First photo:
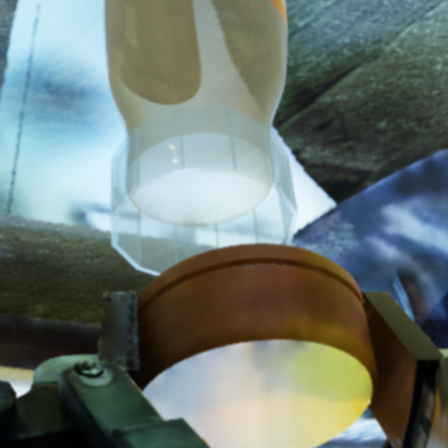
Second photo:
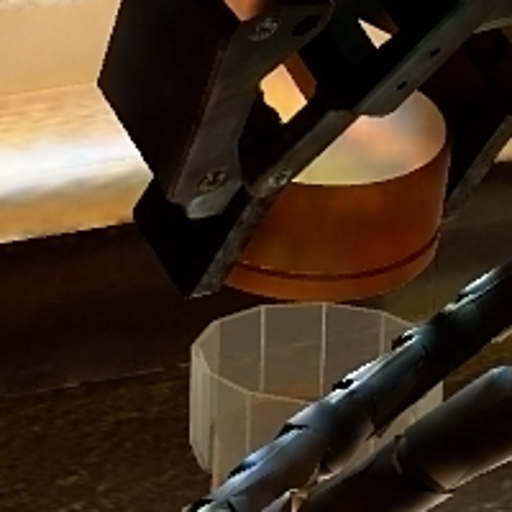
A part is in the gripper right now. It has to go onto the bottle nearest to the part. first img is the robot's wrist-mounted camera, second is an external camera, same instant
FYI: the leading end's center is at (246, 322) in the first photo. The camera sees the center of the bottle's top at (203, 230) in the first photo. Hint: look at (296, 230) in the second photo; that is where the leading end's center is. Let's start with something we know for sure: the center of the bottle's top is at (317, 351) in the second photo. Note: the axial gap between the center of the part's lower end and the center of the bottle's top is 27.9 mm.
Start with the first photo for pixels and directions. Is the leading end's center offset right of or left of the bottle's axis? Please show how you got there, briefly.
Leading end at (246, 322), bottle at (203, 230)
Gap along the axis ≈ 27.9 mm
Pushed straight on, it lands at (236, 225)
Its miss has a component of 33.3 px right
Scale that way ≈ 3.98 px/mm
Offset = 33.3 / 3.98 = 8.4 mm
Answer: Right
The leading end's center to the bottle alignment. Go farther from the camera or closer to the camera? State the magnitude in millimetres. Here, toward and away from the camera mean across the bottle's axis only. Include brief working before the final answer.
The first photo: leading end at (246, 322), bottle at (203, 230)
The second photo: leading end at (296, 230), bottle at (317, 351)
Let g be the gap along the axis, d the offset away from the first photo's camera, and s the offset to the right in the first photo
s ≈ 8.4 mm
In the first photo it looks 21.5 mm out along the axis: 0.8 g + 0.6 d - 0.02 s = 21.5
In the second photo it looks -4.7 mm across the axis (right is positive): -0.76 d - 0.65 s = -4.7
Solving: g = 27.8 mm, d = -1.0 mm
Answer: 1.0 mm farther
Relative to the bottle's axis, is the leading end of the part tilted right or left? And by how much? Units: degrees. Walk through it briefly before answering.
Leading end at (246, 322)
20 mm back along its center line: (255, 394)
If it were straight, that would be at (253, 401)
The difference has a component of 2.4 px right
At about 4.68 px/mm, that's 2.4 / 4.68 = 0.5 mm
Its tail end leans asin(0.5 / 20) = 1° that way, so its leading end points left
Answer: 1 degree left
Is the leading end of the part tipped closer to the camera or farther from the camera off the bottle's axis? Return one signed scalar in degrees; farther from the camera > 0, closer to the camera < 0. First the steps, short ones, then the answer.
Leading end at (246, 322)
20 mm back along its center line: (255, 394)
If it were straight, that would be at (253, 401)
The difference has a component of 5.8 px closer to the camera
At about 1.88 px/mm, that's 5.8 / 1.88 = 3.1 mm
Its tail end leans asin(3.1 / 20) = 9° that way, so its leading end points farther from the camera
Answer: 9
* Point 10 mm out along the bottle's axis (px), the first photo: (206, 263)
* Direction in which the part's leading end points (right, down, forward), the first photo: [-0.01, -0.69, 0.72]
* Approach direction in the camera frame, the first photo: [-0.01, -0.80, 0.61]
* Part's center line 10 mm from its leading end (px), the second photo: (303, 183)
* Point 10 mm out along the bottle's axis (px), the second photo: (319, 303)
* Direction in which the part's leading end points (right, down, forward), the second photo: [-0.14, 0.85, 0.51]
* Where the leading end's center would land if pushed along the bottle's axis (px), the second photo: (292, 366)
